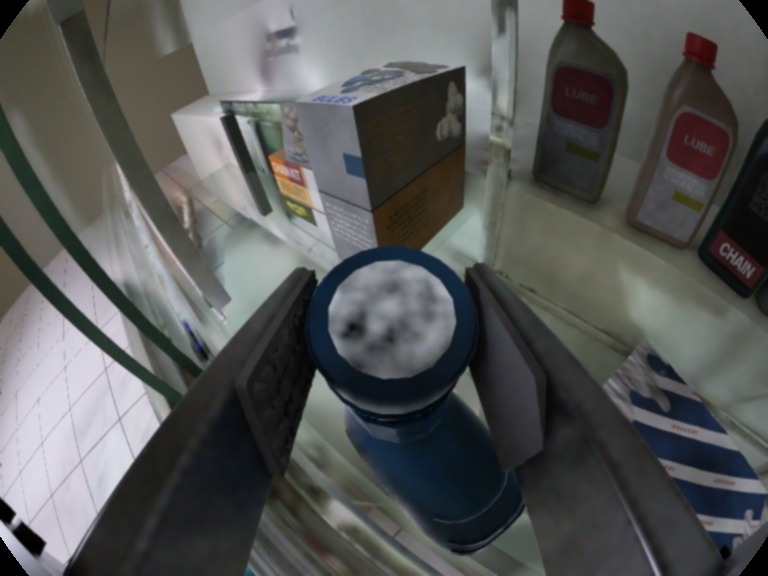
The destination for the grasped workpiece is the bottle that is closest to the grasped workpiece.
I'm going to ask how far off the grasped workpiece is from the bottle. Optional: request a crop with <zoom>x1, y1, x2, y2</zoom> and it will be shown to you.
<zoom>270, 260, 490, 480</zoom>
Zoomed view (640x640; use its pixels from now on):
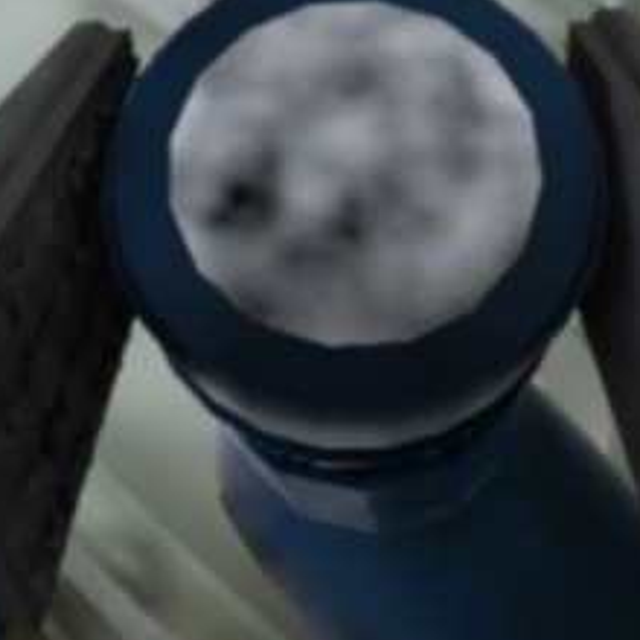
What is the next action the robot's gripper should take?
Swing the grasped workpiece's tail end 3° left and 14° farther from the camera, pivoting on its leading end. Move the grasped workpiece 0.6 mm left and 3.2 mm closer to the camera. Then guide it straight on.
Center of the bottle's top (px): (363, 327)
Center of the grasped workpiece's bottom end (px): (354, 256)
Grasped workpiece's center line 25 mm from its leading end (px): (354, 160)
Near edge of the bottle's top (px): (396, 485)
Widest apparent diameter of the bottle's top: 335 px
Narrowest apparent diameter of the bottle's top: 297 px
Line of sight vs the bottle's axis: 25°
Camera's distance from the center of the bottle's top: 9.9 cm
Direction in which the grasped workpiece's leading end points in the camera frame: [0.02, 0.46, 0.89]
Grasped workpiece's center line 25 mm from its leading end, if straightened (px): (322, 99)
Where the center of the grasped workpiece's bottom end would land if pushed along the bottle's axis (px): (363, 300)
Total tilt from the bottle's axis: 14°
